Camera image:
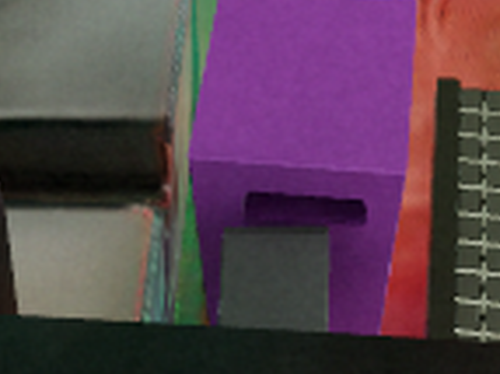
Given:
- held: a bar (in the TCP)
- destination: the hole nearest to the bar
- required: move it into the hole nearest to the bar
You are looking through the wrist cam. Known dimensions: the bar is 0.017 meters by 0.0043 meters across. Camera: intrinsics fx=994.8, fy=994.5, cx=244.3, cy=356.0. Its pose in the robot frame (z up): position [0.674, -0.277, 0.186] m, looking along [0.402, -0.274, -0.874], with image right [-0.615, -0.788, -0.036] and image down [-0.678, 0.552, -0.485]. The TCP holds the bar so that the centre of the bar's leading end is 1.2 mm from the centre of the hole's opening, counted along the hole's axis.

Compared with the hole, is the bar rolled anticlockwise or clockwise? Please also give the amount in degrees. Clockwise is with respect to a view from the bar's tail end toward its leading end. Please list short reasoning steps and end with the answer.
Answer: Across its leading end, its midline runs from (223, 228) to (329, 228)
Matched to the hole, that would run from (223, 227) to (329, 228)
So it's rolled about 2° anticlockwise
=> anticlockwise, 2°
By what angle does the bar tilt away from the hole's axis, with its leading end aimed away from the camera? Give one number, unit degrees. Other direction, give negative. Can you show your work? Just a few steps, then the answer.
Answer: If it were straight, the bar would be seen about 54° from end-on
It's seen about 68° from end-on
Its tail end leans 68 - 54 = 14° further from the camera, so its leading end points nearer to the camera
=> -14
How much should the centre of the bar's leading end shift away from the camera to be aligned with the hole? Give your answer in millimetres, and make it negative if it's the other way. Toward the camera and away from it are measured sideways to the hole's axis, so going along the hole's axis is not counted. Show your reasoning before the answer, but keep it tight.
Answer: Leading end at (276, 228), hole at (304, 208)
Gap along the axis ≈ 1.2 mm
Pushed straight in, it lands at (277, 221)
Its miss has a component of 16.3 px further from the camera
Scale that way ≈ 3.83 px/mm
Offset = 16.3 / 3.83 = 4.3 mm
=> -4.3
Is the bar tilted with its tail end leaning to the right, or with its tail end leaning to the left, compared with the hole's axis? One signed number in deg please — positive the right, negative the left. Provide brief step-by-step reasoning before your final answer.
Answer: Leading end at (276, 228)
10 mm back along its center line: (274, 287)
If it were straight, that would be at (269, 280)
The difference has a component of 5.9 px to the right
At about 6.41 px/mm, that's 5.9 / 6.41 = 0.9 mm
Its tail end leans asin(0.9 / 10) = 5° that way, so its leading end points to the left
=> 5
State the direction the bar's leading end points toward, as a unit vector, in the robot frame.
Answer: [0.74, -0.63, 0.24]
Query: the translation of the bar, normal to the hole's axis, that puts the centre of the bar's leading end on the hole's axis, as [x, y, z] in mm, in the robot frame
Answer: [-3.0, -3.0, 4.0]
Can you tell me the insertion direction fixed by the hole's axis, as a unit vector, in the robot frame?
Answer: [0.70, -0.71, 0.00]
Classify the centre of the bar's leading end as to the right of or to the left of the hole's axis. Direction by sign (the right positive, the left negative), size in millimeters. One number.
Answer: -4.0
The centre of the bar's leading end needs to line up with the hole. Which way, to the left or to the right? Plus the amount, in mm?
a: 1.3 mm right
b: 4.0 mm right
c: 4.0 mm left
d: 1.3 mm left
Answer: b
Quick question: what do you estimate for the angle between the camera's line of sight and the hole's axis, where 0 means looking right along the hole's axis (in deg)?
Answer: 53°
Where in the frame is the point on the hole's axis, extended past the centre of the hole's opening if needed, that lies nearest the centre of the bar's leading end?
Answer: (303, 215)
